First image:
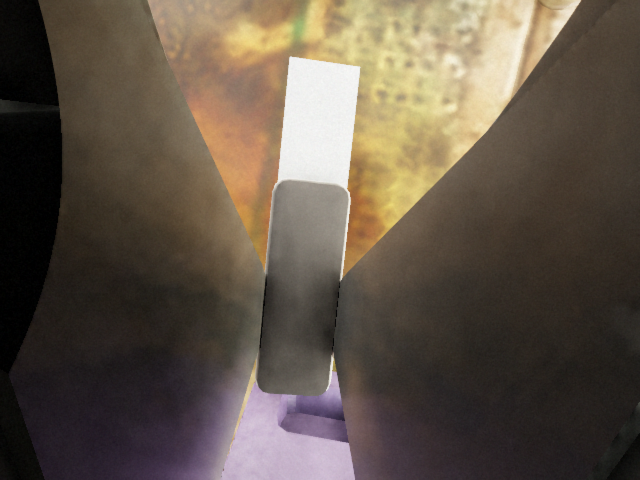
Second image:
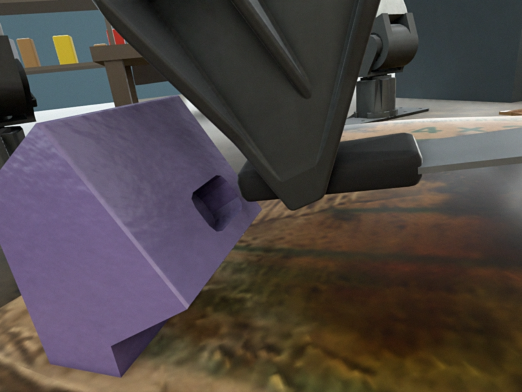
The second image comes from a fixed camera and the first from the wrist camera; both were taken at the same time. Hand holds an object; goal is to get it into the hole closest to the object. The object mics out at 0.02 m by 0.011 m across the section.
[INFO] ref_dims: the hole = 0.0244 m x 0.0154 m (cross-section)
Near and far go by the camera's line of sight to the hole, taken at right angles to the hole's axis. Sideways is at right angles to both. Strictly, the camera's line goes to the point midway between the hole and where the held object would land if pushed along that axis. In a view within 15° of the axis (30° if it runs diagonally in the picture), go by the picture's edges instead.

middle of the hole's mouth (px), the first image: (321, 410)
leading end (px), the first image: (291, 389)
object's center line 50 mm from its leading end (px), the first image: (310, 204)
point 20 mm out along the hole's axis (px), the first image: (328, 361)
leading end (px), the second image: (244, 178)
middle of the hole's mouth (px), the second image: (219, 201)
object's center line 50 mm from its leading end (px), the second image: (397, 159)
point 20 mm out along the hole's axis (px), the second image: (263, 171)
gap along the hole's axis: 8.4 mm
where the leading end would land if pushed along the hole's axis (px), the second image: (227, 189)
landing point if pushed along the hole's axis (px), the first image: (290, 408)
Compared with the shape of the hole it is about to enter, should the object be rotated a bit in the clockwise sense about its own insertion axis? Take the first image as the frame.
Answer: Yes
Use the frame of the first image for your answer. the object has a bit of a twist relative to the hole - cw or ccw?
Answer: ccw
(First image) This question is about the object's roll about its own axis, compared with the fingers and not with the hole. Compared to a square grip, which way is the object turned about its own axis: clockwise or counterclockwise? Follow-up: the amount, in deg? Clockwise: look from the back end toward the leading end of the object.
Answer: counterclockwise, 1°
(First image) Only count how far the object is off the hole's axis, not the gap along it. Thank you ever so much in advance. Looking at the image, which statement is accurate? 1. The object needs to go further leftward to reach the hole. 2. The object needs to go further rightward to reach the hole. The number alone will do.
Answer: 2
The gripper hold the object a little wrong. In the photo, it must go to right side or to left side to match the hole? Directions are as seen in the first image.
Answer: Right side
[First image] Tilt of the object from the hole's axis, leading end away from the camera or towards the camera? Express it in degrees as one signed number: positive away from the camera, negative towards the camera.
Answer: -25
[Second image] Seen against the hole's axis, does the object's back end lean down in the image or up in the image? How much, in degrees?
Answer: down, 25°
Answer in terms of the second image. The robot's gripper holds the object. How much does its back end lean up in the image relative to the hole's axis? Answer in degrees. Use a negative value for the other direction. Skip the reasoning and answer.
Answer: -25
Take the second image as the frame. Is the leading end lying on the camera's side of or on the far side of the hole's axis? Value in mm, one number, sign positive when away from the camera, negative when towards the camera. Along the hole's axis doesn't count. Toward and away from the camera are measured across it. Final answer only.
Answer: 8.8
